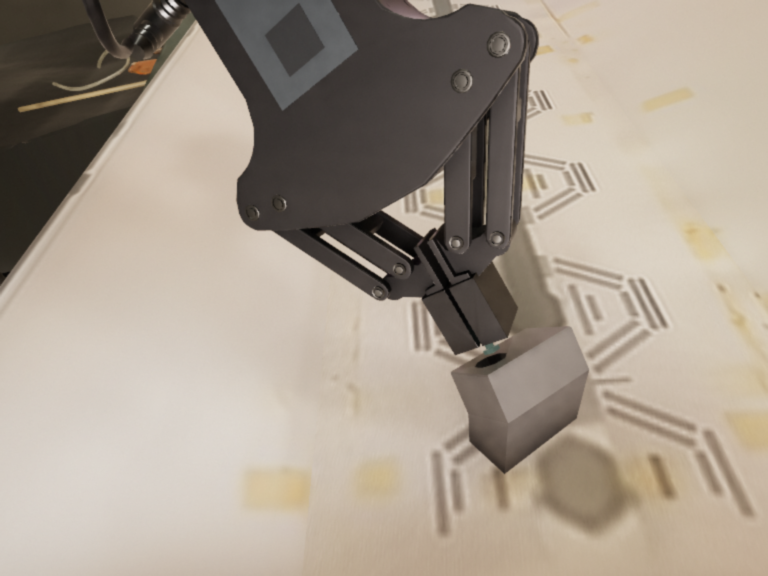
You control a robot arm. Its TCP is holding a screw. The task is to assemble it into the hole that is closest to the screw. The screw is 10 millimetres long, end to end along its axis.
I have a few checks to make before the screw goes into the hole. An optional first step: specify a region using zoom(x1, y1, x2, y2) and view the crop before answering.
zoom(450, 300, 550, 400)
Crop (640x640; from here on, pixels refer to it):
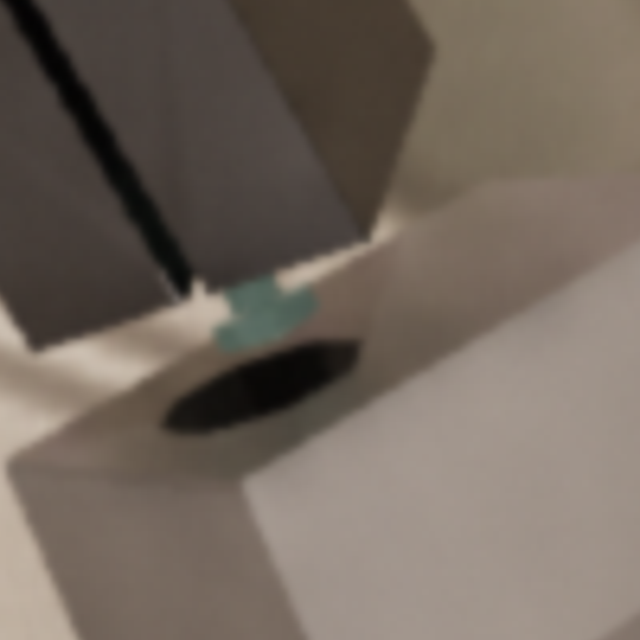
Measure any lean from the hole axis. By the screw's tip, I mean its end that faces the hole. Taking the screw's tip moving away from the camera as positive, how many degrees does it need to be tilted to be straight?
8°
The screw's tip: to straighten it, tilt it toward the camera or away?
Away, by 8°.
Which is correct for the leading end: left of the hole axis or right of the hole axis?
Right
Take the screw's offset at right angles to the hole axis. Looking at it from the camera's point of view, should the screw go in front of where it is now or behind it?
front
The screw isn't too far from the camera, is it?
Yes, it is.
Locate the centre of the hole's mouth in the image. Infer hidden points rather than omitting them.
(261, 386)
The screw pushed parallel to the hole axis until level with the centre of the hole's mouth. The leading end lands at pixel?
(284, 359)
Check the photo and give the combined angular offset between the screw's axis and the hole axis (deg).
9 degrees
